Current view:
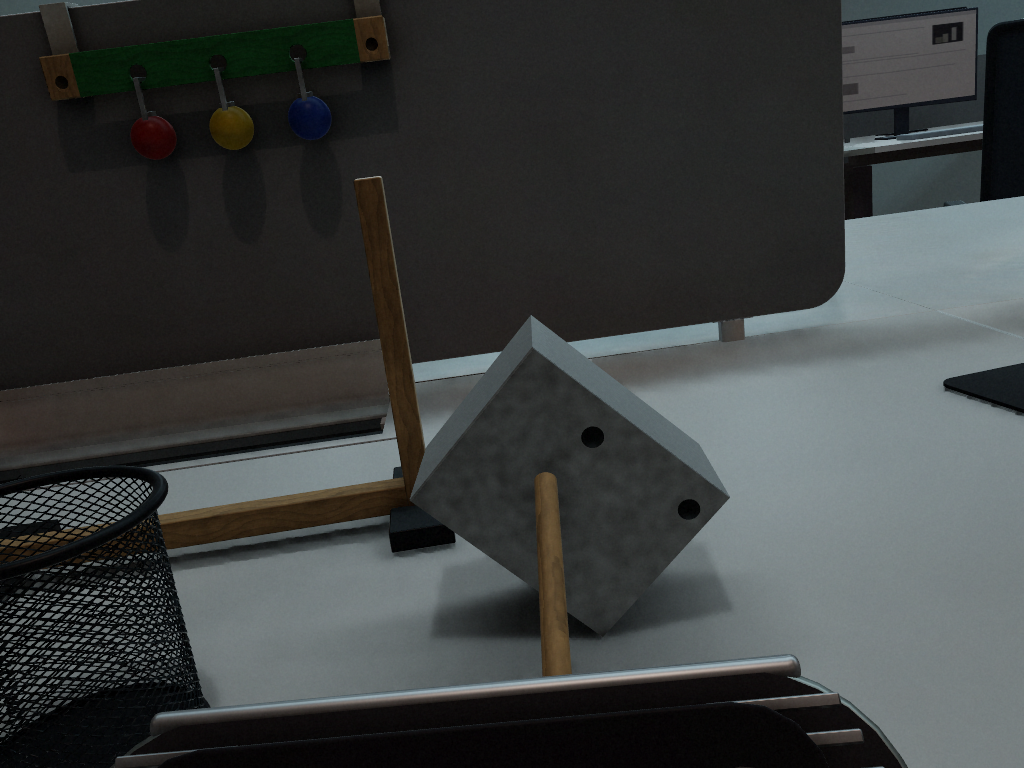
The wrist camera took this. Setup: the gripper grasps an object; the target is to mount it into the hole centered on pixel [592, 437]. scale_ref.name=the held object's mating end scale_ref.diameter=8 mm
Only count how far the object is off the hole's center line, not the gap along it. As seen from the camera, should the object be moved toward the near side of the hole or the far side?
near
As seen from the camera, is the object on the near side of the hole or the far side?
far
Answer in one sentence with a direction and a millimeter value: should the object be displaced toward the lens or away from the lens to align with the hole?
It should be displaced 2.2 mm toward the lens.
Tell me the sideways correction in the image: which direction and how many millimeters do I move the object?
Right, 19.3 mm
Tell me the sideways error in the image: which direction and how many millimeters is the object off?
Left, 19.3 mm
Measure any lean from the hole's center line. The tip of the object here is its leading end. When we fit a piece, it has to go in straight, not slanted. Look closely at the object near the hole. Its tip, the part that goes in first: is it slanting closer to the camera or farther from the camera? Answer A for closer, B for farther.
A
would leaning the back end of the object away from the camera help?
no
